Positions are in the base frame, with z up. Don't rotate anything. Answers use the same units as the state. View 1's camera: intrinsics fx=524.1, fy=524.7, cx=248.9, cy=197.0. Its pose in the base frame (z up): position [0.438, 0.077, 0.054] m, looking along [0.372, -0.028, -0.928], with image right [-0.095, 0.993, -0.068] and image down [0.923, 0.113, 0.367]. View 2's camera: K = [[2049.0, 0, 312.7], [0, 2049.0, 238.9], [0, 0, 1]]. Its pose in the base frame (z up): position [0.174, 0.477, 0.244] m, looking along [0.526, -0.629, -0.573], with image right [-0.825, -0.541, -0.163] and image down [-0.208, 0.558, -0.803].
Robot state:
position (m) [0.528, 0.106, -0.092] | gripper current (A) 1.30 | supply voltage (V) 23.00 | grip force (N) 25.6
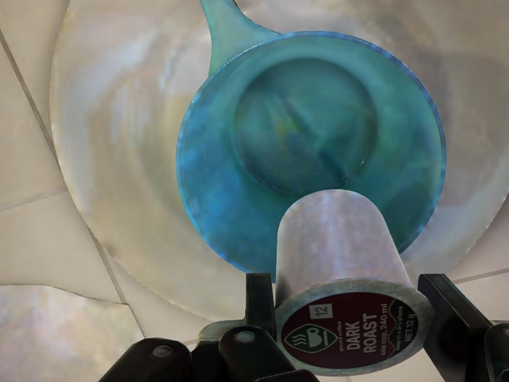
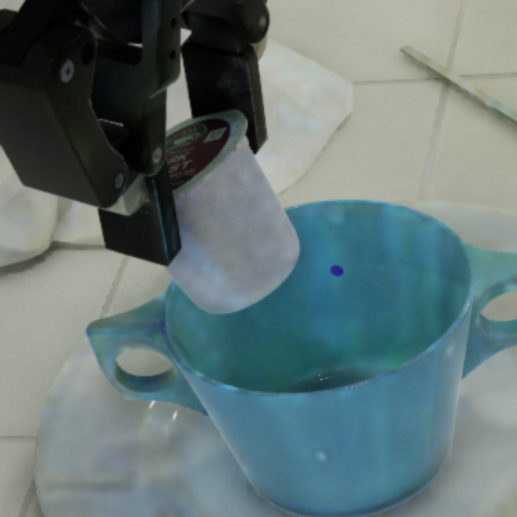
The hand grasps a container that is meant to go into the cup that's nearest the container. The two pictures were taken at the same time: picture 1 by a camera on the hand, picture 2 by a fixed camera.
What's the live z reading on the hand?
-0.092 m
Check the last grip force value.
25.6 N
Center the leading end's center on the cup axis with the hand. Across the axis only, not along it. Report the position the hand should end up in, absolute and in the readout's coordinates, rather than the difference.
[0.512, 0.096, -0.092]
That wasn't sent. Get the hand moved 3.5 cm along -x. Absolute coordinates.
[0.493, 0.106, -0.092]
